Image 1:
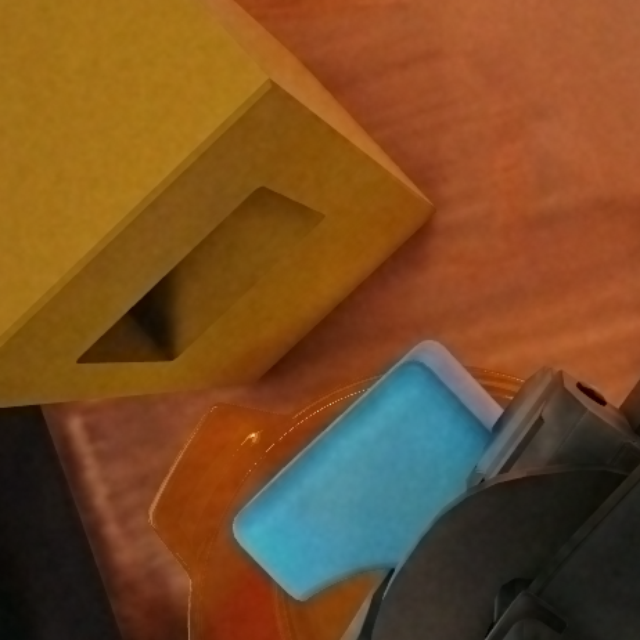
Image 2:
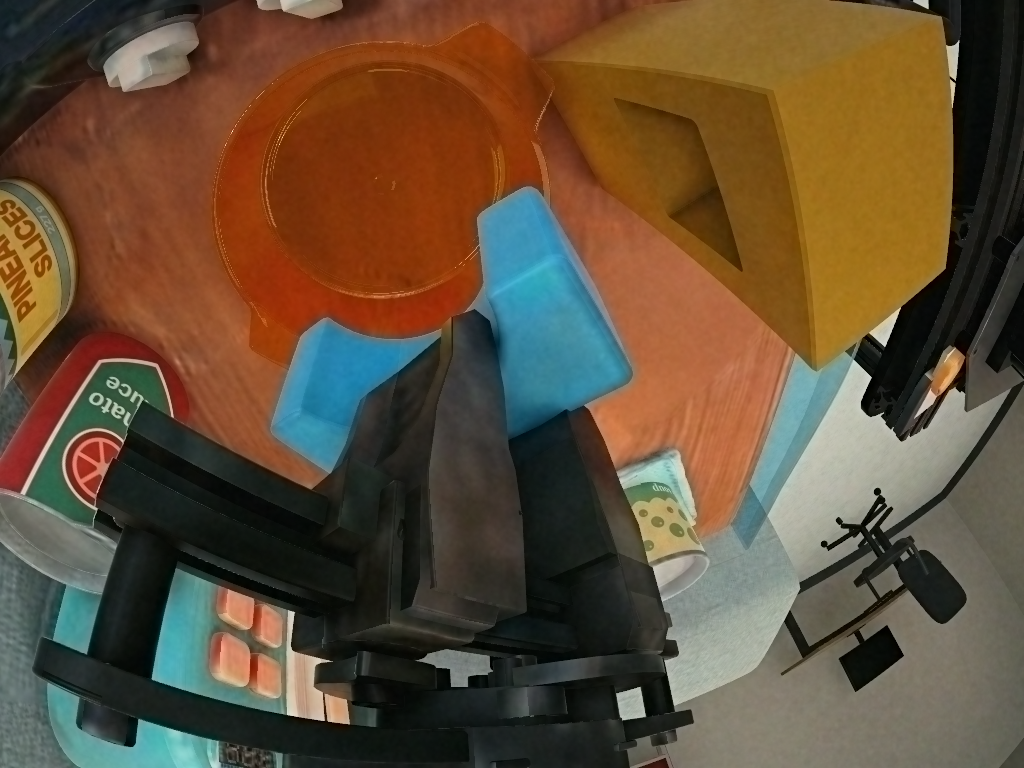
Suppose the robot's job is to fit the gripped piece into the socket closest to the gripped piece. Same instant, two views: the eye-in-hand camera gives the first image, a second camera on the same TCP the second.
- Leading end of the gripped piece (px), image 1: (336, 420)
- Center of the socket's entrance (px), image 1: (212, 282)
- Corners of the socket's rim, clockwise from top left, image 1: (72, 363), (260, 184), (327, 215), (173, 361)
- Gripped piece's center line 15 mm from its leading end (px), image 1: (414, 502)
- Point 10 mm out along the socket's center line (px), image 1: (259, 334)
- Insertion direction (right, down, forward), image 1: [-0.68, -0.73, 0.06]
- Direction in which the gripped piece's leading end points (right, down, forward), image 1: [-0.68, -0.73, -0.08]
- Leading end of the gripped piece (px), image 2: (585, 276)
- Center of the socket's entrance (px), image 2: (678, 178)
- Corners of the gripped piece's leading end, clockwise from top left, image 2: (533, 181), (598, 290), (638, 381), (564, 252)
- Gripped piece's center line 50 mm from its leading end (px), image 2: (375, 392)
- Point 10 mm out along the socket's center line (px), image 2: (638, 202)
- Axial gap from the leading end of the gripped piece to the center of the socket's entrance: 27.6 mm
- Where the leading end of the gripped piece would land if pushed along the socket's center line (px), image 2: (706, 201)
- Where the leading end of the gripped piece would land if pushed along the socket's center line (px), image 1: (197, 267)

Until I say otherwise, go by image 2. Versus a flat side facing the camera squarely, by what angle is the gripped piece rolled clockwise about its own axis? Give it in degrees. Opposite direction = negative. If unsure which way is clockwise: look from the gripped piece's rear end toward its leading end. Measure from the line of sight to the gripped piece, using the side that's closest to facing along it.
+34.7

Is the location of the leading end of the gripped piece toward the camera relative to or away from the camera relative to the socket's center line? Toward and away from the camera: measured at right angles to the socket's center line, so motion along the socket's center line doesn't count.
Toward

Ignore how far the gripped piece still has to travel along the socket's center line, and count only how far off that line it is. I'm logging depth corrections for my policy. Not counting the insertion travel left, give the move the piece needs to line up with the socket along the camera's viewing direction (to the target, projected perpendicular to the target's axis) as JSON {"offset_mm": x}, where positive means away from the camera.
{"offset_mm": 6.6}

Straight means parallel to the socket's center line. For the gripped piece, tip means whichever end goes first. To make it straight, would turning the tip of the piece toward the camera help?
No

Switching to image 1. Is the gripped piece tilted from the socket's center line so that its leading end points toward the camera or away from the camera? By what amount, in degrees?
Toward, 7.8 deg

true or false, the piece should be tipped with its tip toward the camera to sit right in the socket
false
